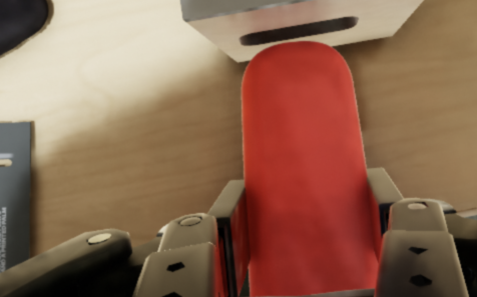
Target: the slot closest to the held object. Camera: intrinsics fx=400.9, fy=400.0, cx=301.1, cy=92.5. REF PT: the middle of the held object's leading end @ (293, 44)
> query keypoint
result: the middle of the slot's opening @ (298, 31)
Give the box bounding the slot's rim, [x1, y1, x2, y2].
[238, 16, 358, 45]
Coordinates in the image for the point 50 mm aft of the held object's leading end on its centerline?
(307, 195)
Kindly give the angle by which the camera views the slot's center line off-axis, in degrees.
77 degrees
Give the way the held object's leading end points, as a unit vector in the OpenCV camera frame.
[-0.10, -0.99, 0.08]
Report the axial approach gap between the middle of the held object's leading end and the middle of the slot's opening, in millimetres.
3.5 mm
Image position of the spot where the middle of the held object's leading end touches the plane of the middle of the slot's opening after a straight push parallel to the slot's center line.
(291, 34)
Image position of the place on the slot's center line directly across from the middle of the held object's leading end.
(299, 42)
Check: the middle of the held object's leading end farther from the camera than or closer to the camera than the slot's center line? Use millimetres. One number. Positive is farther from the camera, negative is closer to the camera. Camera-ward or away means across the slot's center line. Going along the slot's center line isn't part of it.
2.4
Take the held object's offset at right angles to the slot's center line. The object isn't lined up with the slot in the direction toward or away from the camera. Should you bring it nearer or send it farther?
Nearer
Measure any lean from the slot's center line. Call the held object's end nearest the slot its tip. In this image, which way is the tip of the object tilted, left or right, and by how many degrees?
Right, 4 degrees
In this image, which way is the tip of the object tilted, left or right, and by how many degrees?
Right, 4 degrees
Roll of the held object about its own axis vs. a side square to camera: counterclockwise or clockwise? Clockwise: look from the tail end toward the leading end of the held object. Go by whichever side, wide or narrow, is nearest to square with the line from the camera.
Counterclockwise
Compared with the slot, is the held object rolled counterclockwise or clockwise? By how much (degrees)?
Counterclockwise, 1 degree
